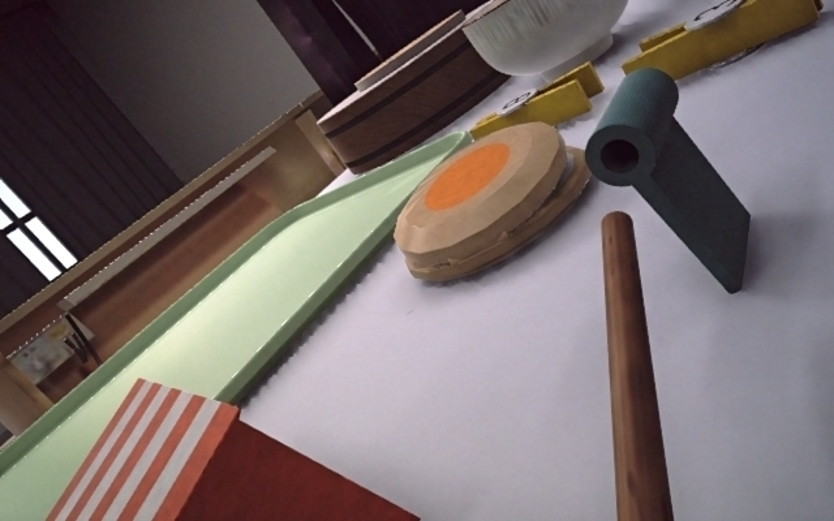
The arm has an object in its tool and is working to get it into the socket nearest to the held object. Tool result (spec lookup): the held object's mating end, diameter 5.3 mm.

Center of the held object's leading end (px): [616, 221]
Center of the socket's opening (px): [619, 156]
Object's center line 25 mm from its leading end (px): [626, 322]
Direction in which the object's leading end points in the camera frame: [0.19, -0.61, 0.77]
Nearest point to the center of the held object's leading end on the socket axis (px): [583, 235]
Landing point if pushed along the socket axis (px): [648, 142]
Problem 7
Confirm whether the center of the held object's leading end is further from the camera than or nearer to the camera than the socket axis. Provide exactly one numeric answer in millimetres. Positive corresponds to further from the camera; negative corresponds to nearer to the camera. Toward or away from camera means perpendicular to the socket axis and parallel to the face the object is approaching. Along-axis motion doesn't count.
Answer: -5.2
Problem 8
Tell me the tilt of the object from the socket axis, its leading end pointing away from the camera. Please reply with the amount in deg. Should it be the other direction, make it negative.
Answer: +3
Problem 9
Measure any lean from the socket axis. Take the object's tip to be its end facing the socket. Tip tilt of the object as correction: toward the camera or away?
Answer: As correction, the tip should be tilted 3° toward the camera.
